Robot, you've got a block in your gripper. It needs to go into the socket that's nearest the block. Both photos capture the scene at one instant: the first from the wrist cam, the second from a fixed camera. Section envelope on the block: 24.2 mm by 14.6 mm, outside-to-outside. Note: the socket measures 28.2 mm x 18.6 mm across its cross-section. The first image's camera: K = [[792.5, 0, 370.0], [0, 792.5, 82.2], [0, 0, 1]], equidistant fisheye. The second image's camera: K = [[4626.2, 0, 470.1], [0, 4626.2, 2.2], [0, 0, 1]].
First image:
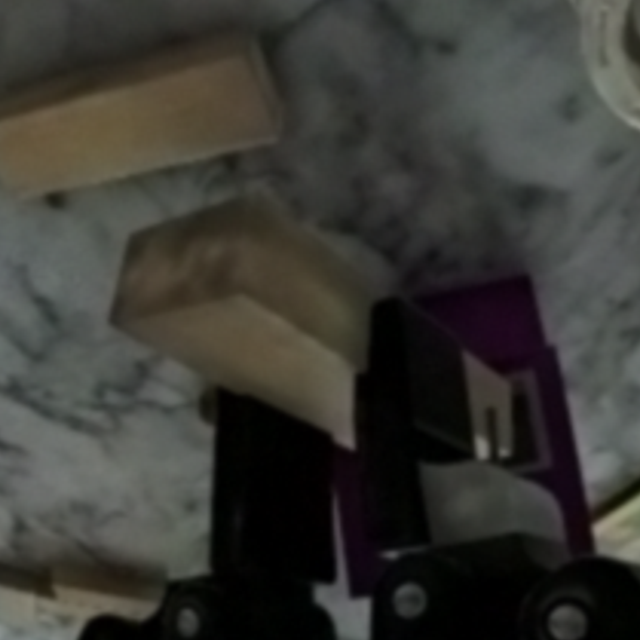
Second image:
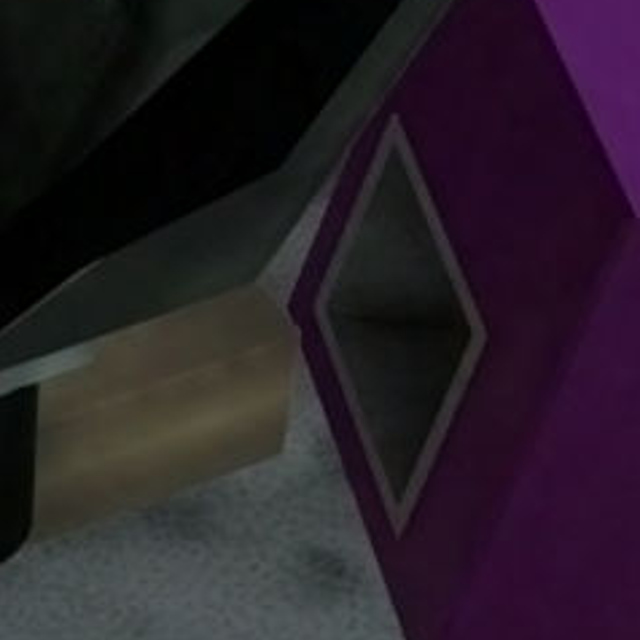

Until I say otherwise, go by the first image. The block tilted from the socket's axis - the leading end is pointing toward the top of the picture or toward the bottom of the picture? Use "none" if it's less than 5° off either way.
down

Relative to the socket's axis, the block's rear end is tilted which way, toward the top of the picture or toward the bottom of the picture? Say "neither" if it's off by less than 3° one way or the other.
up

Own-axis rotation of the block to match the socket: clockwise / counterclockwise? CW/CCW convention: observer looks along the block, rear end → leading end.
counterclockwise

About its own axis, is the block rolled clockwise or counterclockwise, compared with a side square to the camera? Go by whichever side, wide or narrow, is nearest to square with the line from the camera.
counterclockwise
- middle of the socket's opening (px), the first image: (466, 432)
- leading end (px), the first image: (455, 428)
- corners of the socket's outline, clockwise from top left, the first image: (395, 402), (523, 378), (539, 461), (408, 485)
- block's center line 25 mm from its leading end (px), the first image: (386, 389)
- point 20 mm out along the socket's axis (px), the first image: (457, 428)
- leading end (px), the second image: (221, 301)
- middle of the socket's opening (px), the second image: (396, 320)
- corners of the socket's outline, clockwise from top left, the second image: (394, 140), (473, 333), (397, 507), (324, 308)
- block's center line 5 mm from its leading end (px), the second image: (170, 319)
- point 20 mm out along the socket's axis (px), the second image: (179, 288)
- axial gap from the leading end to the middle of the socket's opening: 16.3 mm
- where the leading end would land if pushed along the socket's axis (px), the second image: (397, 327)
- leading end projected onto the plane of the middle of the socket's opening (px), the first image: (462, 432)

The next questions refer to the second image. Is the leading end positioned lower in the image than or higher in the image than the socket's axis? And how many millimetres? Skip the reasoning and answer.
lower, 0.6 mm
